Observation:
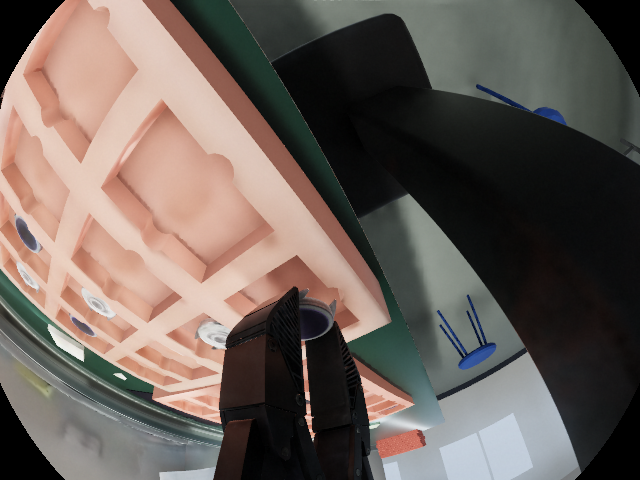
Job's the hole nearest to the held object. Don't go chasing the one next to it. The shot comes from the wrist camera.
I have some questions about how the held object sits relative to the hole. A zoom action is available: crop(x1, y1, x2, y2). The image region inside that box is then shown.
crop(140, 130, 400, 390)
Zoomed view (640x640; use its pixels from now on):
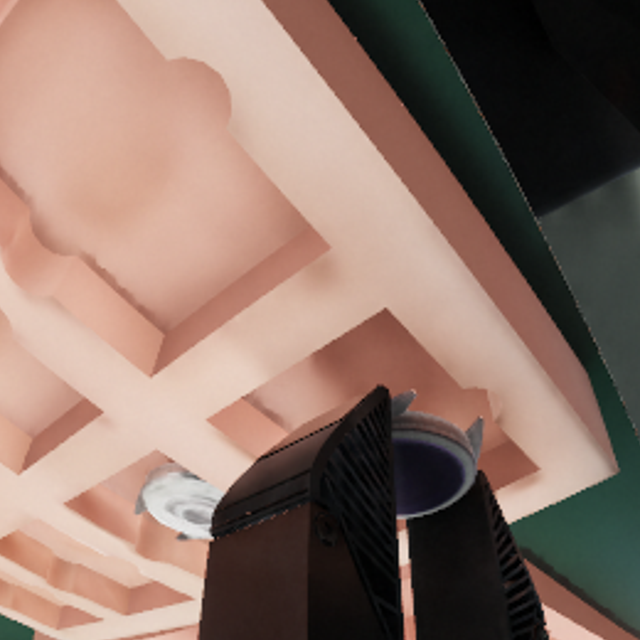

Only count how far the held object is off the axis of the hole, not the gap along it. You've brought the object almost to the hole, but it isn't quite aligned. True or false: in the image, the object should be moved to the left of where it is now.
True

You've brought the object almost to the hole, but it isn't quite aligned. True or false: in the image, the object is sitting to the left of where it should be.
False

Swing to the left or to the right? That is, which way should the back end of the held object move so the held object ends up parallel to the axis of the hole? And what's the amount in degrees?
Right, 1 deg

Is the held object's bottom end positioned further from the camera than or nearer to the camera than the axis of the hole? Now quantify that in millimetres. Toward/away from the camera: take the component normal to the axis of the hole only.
Nearer, 1.5 mm

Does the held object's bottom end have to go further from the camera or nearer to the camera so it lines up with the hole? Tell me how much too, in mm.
Further, 1.5 mm
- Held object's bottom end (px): x=394, y=451
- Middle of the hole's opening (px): x=384, y=450
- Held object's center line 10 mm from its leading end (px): x=396, y=481
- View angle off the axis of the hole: 53 deg
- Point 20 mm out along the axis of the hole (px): x=388, y=513
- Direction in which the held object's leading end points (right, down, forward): [-0.11, -0.58, 0.81]
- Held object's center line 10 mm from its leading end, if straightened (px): x=397, y=481
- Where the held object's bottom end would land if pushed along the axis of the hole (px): x=394, y=446
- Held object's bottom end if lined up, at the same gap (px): x=384, y=455
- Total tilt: 1 deg
